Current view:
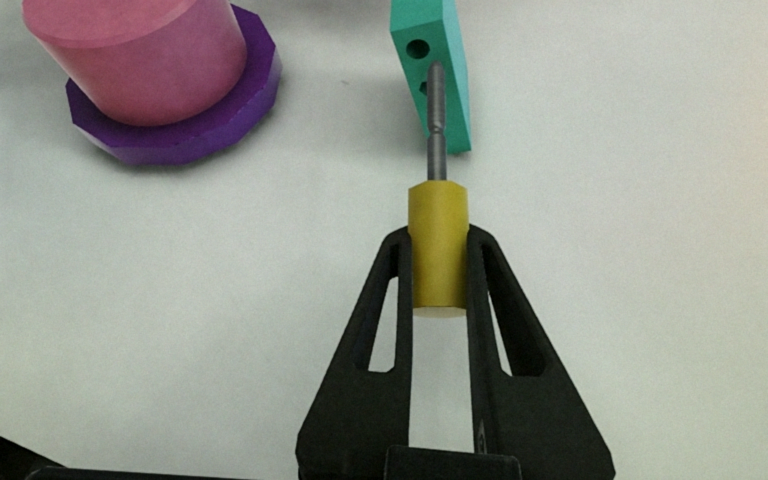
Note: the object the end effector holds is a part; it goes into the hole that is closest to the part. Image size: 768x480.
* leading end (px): (435, 63)
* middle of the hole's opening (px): (417, 49)
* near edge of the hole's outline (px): (417, 39)
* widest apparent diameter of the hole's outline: 24 px
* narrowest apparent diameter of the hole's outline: 20 px
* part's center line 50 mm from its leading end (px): (437, 200)
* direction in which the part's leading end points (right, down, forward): [0.03, -0.94, 0.33]
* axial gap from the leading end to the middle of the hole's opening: 7.2 mm
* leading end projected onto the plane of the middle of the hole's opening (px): (435, 48)
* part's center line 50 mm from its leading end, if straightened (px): (436, 190)

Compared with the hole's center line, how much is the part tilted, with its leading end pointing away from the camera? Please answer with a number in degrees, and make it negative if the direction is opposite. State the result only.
-7

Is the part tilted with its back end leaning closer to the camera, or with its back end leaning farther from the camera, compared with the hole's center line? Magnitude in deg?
farther, 7°

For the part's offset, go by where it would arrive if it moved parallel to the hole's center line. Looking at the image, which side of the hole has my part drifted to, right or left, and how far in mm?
Right, 6.0 mm

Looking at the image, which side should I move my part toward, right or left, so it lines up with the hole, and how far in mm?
Left, 6.0 mm

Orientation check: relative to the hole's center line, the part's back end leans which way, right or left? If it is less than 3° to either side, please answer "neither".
neither
